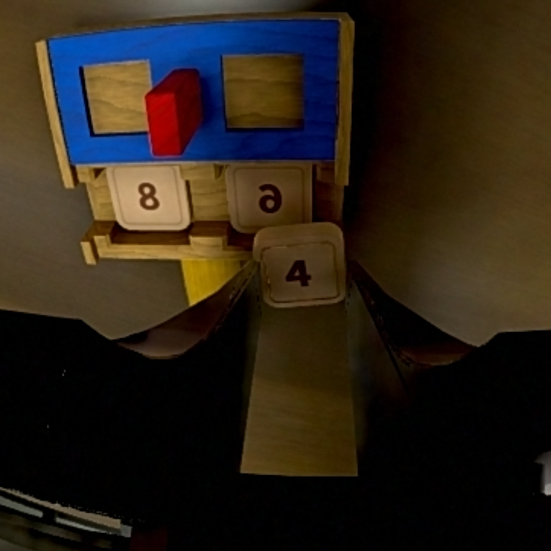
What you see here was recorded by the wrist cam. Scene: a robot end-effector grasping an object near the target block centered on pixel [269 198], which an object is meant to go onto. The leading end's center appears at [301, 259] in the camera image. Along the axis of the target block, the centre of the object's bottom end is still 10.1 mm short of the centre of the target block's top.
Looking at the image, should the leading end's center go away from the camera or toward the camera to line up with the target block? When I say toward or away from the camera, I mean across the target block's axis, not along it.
toward

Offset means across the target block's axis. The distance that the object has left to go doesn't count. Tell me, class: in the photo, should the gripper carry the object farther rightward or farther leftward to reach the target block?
It should carry it farther leftward.

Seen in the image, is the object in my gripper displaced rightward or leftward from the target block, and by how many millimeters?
Rightward, 11.9 mm

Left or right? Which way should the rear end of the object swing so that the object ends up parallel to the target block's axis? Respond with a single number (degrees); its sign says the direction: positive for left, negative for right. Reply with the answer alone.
-1

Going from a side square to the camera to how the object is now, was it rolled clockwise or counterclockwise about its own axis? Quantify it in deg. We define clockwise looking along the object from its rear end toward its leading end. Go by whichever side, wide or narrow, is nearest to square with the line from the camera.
counterclockwise, 9 degrees

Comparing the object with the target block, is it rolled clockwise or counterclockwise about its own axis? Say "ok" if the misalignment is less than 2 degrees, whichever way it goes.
counterclockwise

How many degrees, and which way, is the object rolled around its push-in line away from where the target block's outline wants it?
7° counterclockwise.

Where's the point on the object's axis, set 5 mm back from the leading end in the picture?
[301, 268]

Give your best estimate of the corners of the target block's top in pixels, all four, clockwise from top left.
[223, 159], [313, 158], [312, 234], [230, 234]

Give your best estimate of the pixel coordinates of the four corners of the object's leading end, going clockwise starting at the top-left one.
[251, 227], [340, 219], [347, 288], [266, 295]

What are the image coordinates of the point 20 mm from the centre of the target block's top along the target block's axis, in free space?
[264, 232]

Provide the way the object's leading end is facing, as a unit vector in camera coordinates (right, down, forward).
[0.01, -0.52, 0.86]

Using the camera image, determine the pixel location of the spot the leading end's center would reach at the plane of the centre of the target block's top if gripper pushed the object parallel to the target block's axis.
[301, 242]

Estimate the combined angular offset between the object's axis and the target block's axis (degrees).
1 degree
